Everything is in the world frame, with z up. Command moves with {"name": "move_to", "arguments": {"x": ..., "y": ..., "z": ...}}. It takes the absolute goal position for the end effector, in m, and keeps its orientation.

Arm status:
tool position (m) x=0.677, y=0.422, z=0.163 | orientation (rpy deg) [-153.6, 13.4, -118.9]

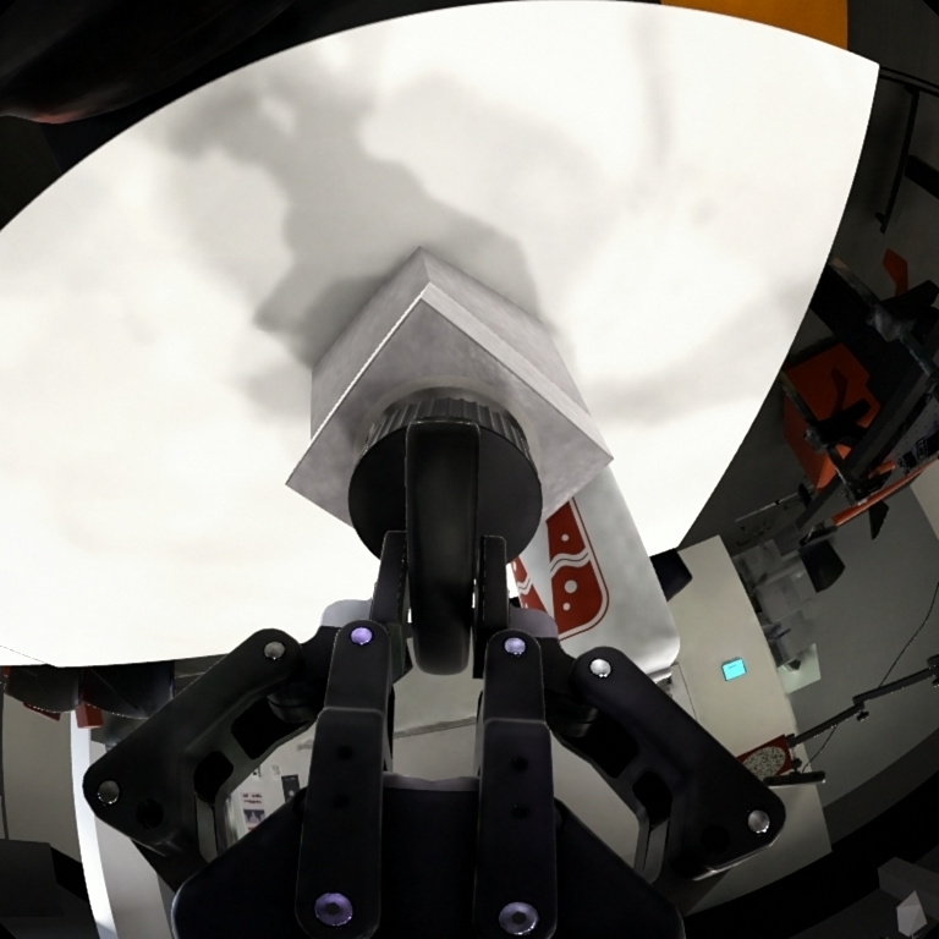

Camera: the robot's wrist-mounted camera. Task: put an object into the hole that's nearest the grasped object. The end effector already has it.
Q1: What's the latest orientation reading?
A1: [-153.6, 13.4, -118.9]
